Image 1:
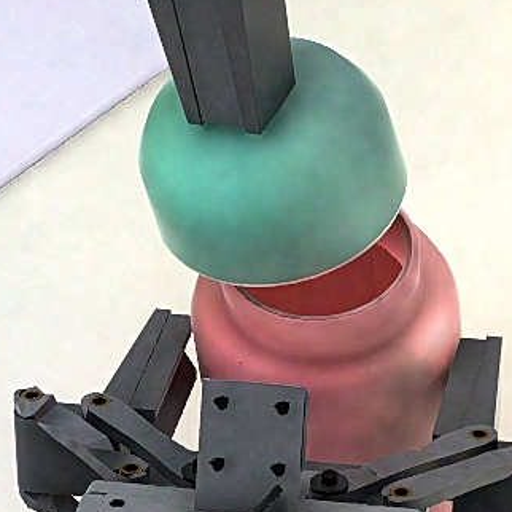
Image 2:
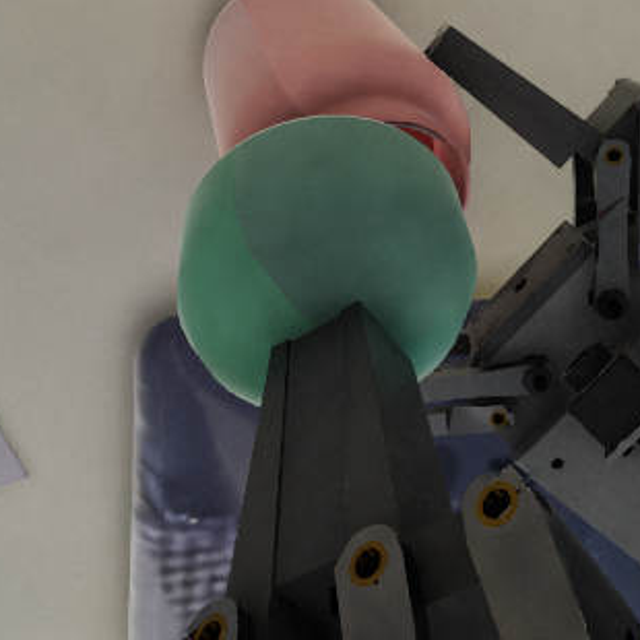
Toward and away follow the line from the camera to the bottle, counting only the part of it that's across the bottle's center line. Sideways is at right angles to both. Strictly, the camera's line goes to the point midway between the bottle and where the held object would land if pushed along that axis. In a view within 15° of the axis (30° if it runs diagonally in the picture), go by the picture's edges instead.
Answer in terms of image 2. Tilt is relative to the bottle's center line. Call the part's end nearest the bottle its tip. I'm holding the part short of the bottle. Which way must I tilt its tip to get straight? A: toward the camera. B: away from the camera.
B
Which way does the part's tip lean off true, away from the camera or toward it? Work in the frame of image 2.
Toward
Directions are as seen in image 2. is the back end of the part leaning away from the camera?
yes
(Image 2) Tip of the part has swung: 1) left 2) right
2
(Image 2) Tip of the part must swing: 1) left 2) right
1
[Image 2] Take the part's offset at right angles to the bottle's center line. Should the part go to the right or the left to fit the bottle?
It should go to the right.
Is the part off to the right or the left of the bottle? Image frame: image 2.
It's off to the left.
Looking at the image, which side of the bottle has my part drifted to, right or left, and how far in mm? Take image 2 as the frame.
Left, 16 mm
